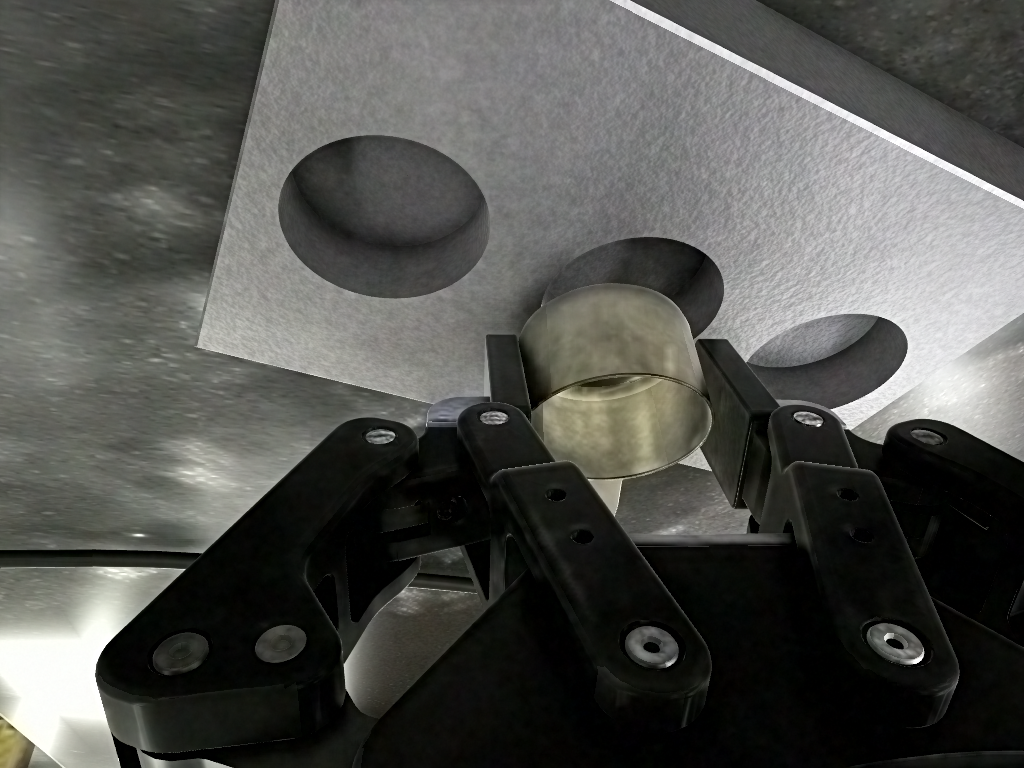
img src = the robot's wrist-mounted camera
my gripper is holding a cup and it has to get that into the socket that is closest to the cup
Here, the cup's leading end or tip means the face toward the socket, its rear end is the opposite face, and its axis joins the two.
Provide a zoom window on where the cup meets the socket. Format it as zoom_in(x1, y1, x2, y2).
zoom_in(370, 130, 790, 550)
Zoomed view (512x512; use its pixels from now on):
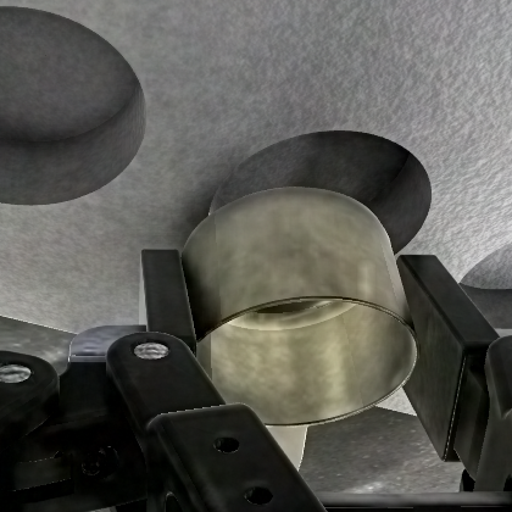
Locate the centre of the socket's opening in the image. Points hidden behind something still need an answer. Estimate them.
(319, 214)
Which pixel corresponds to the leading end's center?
(281, 248)
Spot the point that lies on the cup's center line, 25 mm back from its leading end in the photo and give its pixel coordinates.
(297, 357)
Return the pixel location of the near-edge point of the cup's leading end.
(268, 183)
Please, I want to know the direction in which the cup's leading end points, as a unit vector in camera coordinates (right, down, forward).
[-0.04, -0.80, 0.59]
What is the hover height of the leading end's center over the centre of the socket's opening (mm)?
3.3 mm
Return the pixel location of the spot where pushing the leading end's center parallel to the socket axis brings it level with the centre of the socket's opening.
(279, 235)
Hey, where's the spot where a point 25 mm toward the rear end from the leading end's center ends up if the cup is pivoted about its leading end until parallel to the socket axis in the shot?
(297, 356)
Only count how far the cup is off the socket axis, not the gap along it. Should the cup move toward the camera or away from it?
toward
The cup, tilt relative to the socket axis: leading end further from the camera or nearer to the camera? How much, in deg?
nearer, 1°
